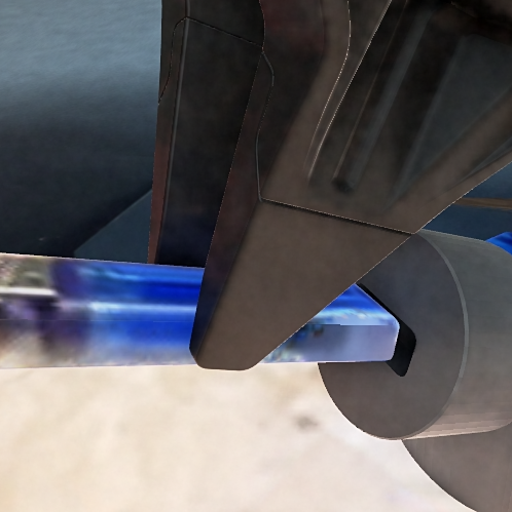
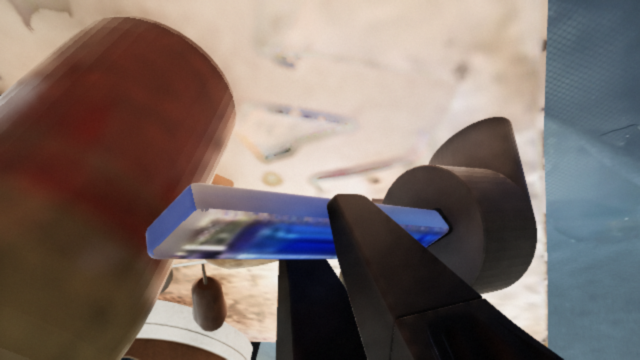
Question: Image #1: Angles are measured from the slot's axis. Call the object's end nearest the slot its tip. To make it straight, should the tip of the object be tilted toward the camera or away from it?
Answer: The tip should be tilted 5° away from the camera.
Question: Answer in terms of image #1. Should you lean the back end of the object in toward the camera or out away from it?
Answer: toward
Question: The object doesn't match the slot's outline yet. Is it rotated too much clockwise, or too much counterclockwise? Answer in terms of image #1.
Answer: It's rotated too much counterclockwise.
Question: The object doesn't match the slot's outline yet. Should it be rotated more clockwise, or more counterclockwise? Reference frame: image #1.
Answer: It should be rotated more clockwise.
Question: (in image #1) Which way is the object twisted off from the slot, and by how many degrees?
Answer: Counterclockwise, 4°
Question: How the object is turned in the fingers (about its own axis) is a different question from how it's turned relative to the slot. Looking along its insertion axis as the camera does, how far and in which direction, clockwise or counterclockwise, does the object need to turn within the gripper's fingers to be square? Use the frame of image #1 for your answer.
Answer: It needs to turn 2° clockwise in the fingers.
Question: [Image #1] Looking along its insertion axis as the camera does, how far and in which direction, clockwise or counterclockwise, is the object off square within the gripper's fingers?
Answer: It's 2° counterclockwise off square in the fingers.
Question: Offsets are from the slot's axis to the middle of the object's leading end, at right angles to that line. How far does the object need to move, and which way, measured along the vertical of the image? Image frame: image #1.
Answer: 2.0 mm toward the bottom
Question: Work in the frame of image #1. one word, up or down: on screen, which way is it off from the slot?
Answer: up
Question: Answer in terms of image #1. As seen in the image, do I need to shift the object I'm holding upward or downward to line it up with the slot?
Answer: downward
